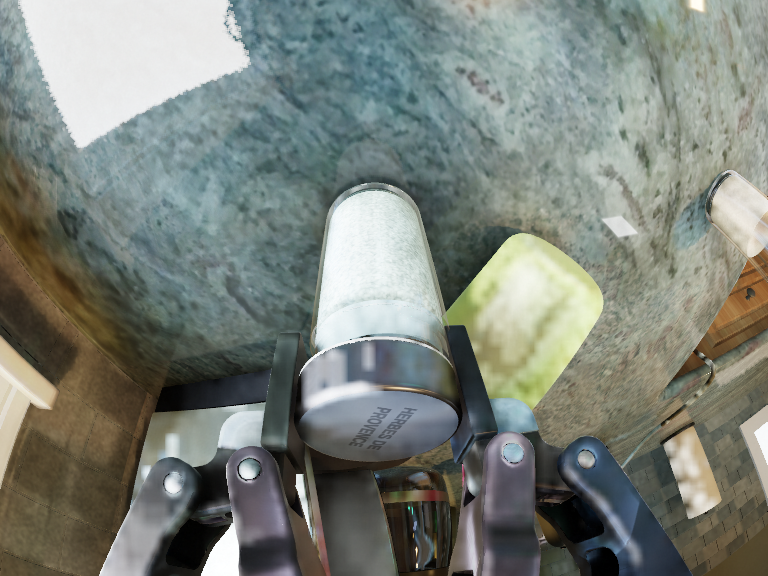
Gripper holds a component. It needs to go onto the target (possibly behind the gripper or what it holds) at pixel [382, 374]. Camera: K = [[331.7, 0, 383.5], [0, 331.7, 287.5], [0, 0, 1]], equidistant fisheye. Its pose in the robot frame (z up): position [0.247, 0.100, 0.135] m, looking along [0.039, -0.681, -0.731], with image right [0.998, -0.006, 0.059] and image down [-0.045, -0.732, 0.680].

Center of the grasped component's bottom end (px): (376, 388)
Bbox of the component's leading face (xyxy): [298, 335, 454, 423]
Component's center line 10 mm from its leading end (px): (378, 418)
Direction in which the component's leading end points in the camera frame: [-0.05, -0.63, 0.77]
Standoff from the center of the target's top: 4 mm
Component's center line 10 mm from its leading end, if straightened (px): (378, 419)
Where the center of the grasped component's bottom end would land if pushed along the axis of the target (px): (375, 375)

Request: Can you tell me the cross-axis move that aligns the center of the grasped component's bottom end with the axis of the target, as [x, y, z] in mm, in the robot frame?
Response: [2.0, 0.2, 0.0]

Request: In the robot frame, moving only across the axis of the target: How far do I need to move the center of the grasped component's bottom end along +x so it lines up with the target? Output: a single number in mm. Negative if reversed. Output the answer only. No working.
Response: 2

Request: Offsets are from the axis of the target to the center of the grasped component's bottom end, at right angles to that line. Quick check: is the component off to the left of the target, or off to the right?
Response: It's off to the left.

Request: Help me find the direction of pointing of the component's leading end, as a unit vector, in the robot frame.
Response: [0.01, -0.06, -1.00]

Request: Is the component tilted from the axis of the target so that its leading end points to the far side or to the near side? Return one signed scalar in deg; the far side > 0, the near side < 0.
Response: 4
